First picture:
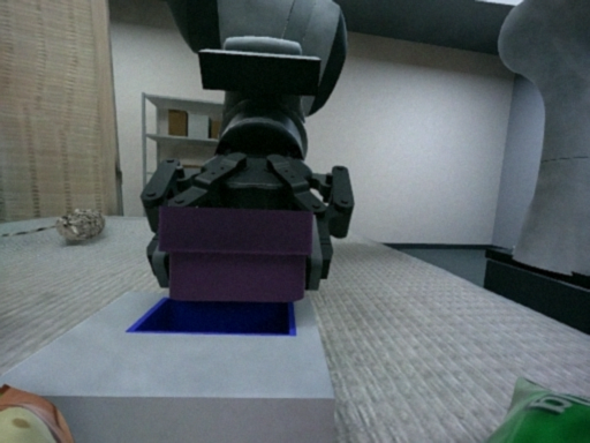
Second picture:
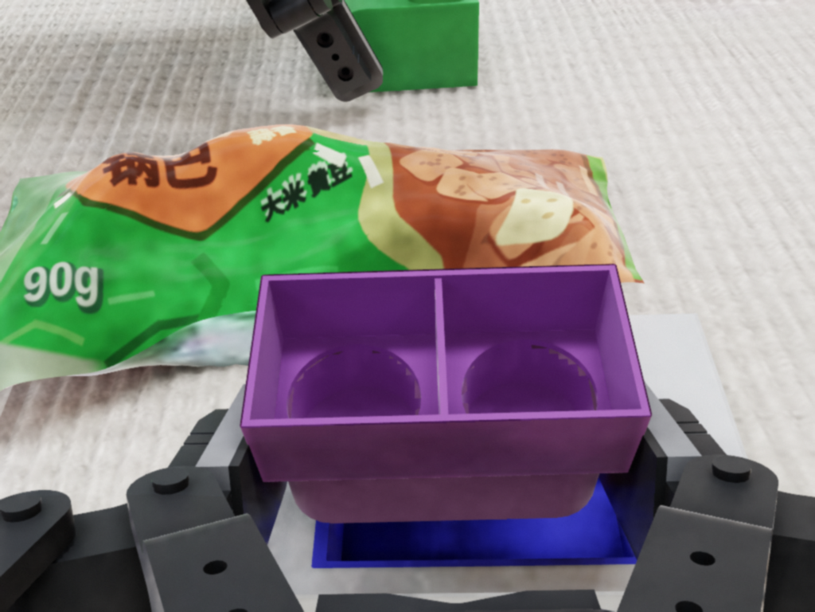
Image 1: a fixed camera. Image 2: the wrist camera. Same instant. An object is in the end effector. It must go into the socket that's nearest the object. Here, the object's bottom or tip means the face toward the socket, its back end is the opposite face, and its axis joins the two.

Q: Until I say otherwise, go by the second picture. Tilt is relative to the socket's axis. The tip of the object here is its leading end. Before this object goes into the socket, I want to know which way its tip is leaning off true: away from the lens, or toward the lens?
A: Away from the lens
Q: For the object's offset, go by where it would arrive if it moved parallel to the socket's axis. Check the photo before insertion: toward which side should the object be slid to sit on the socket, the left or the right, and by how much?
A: The right, 8.5 mm
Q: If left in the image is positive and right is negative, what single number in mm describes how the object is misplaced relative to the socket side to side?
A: +8.5 mm
